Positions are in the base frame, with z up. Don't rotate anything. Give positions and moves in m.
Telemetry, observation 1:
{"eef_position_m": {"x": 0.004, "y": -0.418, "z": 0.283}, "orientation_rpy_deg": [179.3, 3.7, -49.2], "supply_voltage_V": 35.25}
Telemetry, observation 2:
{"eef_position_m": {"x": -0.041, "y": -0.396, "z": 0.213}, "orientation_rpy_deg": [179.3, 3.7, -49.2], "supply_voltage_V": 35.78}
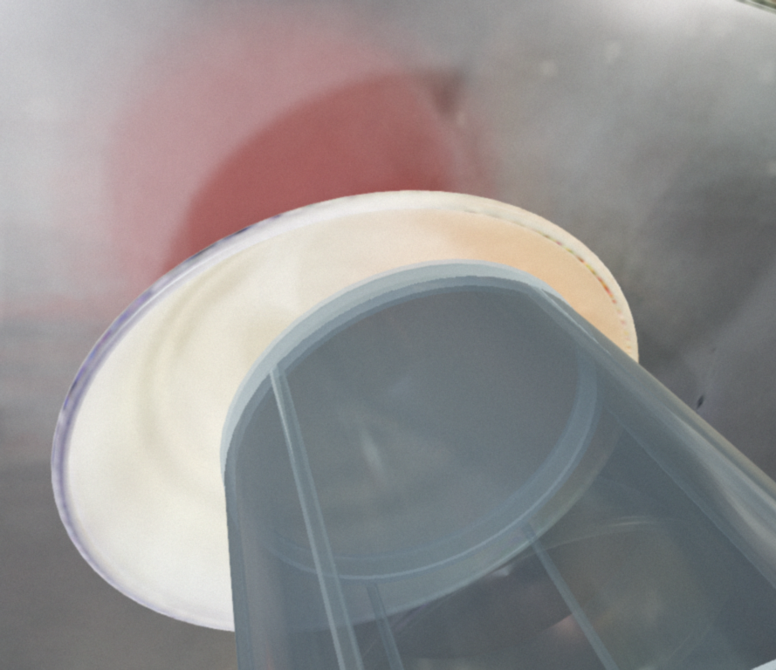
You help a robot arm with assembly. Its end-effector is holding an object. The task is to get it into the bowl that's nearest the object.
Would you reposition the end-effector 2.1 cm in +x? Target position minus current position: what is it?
{"x": 0.021, "y": 0.000, "z": 0.000}
